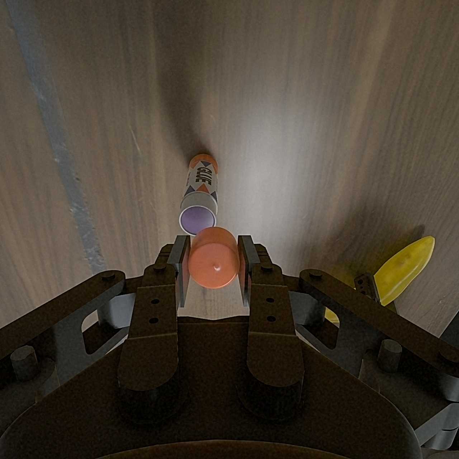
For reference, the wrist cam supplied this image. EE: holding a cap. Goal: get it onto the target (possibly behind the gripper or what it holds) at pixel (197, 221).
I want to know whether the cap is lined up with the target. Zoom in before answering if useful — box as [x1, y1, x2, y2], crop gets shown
[120, 180, 260, 320]
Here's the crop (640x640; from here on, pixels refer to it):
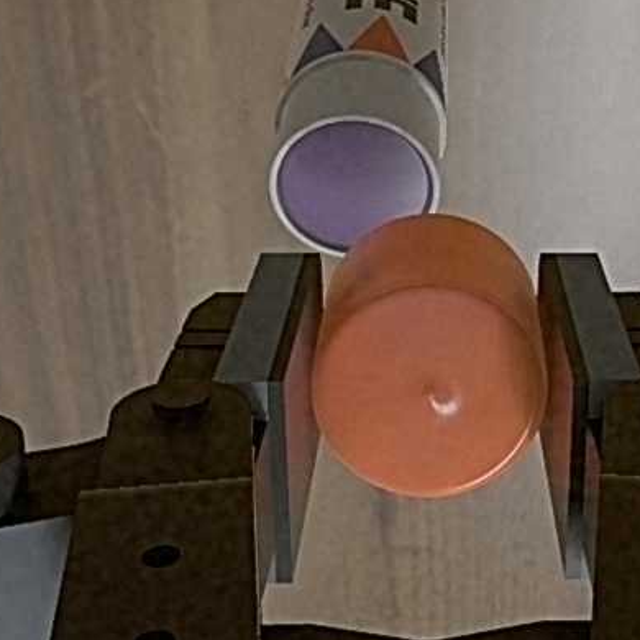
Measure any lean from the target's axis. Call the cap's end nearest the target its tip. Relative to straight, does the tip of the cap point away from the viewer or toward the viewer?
away
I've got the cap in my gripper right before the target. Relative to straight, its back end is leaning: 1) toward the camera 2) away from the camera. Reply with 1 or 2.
1
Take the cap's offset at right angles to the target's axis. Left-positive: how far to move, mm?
11.5 mm
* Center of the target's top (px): [354, 189]
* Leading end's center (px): [431, 314]
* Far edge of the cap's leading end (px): [423, 411]
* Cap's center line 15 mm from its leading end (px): [430, 359]
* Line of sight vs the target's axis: 32 degrees
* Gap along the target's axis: 29.5 mm
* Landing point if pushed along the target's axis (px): [433, 191]
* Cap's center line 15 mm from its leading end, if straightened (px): [430, 392]
